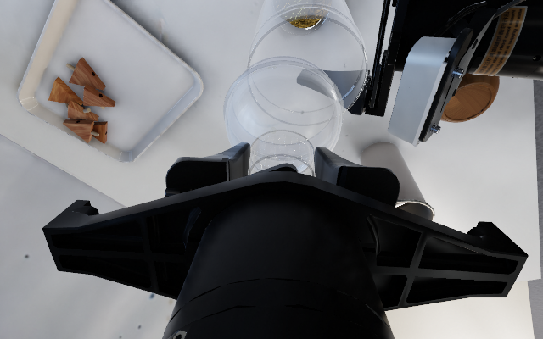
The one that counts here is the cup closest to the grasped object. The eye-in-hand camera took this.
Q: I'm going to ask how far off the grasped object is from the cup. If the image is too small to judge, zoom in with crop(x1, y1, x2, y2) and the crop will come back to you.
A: crop(200, 0, 450, 250)
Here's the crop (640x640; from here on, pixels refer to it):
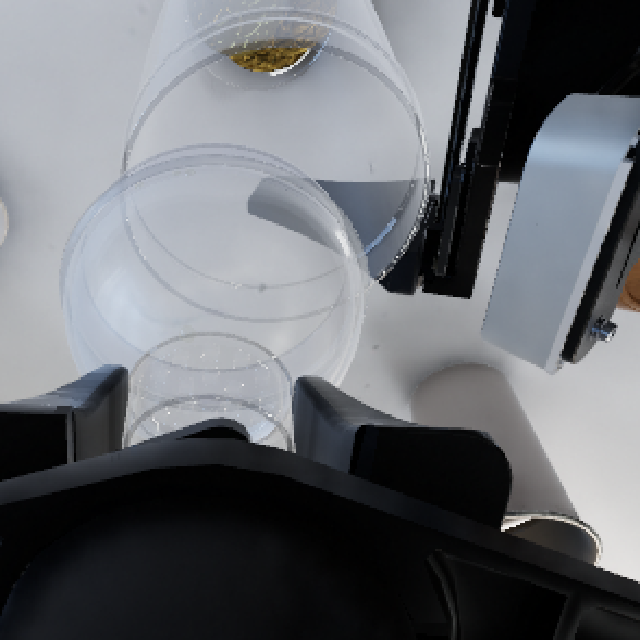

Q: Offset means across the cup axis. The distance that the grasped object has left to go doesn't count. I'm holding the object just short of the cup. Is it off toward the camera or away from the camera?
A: It's off away from the camera.

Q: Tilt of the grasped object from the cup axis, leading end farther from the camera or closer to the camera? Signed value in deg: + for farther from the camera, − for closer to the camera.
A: 1

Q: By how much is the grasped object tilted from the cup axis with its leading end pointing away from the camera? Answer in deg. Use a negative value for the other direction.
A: 1

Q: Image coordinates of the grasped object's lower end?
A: (213, 271)

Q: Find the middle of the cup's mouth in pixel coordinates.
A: (271, 203)

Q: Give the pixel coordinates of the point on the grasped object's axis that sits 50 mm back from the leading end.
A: (209, 385)

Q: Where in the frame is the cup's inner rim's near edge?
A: (275, 46)

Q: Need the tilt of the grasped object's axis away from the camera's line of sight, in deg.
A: 34°

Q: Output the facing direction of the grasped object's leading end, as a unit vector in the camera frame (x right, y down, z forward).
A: [0.05, -0.72, 0.69]

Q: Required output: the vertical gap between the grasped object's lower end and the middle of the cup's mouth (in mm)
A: 2 mm

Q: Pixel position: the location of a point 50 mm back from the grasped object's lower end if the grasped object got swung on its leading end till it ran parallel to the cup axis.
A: (209, 388)

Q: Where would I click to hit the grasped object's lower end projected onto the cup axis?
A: (271, 207)

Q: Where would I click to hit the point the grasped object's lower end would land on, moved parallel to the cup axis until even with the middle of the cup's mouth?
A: (213, 267)
